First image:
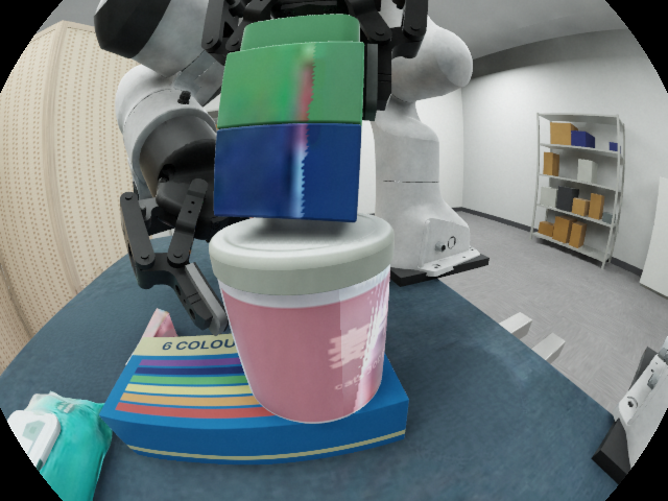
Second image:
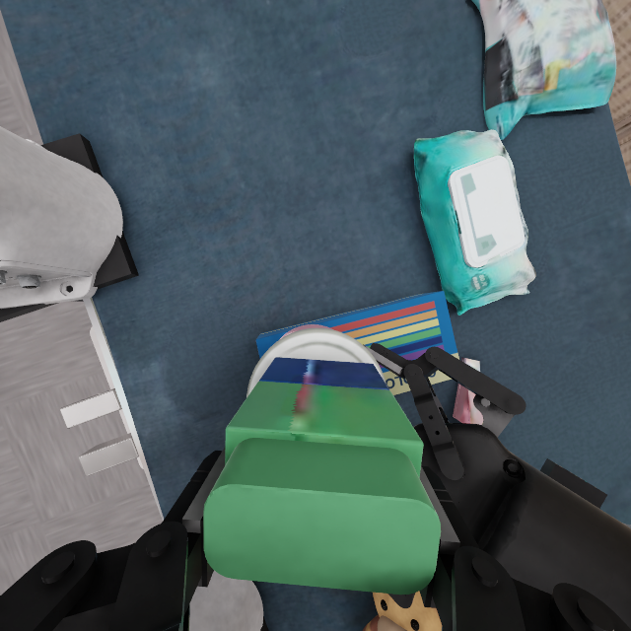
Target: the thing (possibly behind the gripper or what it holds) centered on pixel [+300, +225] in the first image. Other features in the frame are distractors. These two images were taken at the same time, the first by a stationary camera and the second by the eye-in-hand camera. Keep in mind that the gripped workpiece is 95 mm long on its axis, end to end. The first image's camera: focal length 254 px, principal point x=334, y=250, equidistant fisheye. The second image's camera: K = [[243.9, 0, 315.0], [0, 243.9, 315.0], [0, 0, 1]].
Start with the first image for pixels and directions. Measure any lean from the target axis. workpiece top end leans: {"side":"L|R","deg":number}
{"side":"R","deg":6}
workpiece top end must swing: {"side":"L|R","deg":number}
{"side":"L","deg":6}
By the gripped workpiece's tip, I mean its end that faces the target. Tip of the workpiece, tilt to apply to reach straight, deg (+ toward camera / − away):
-5°
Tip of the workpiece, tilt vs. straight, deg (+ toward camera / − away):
5°
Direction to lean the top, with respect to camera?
Toward the camera.
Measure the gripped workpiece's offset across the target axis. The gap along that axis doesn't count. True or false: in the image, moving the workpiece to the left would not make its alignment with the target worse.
False
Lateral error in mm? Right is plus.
-1.1 mm
